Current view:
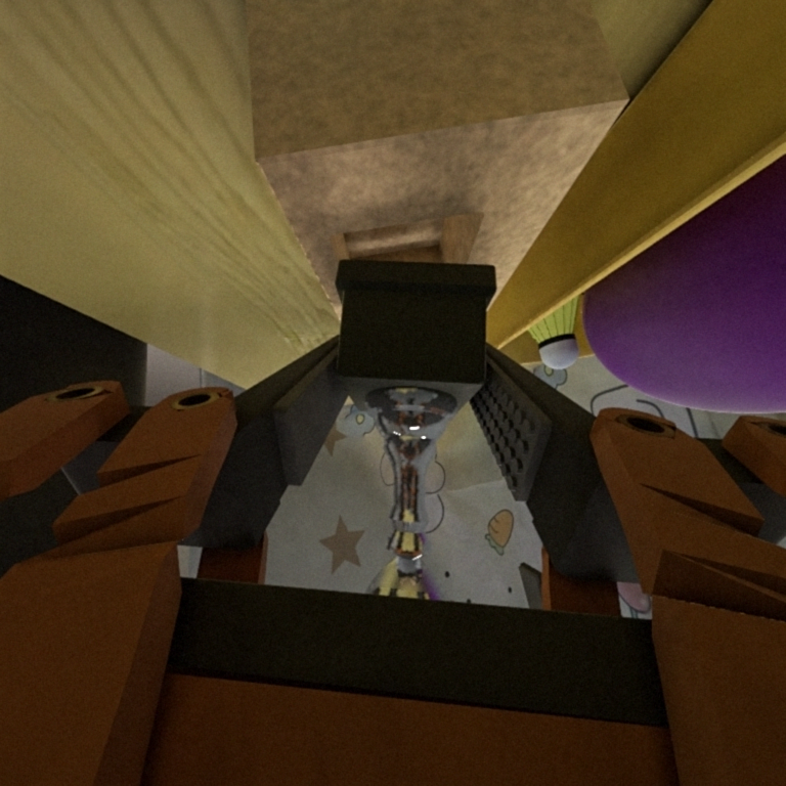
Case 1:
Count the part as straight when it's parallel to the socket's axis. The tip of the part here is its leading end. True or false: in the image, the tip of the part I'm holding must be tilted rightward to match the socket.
False
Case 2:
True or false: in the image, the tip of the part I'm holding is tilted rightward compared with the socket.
True
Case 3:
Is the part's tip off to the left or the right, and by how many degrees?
The right, 10.8°
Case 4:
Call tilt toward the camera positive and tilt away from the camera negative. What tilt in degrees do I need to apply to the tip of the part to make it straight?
+9.4°
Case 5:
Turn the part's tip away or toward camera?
toward
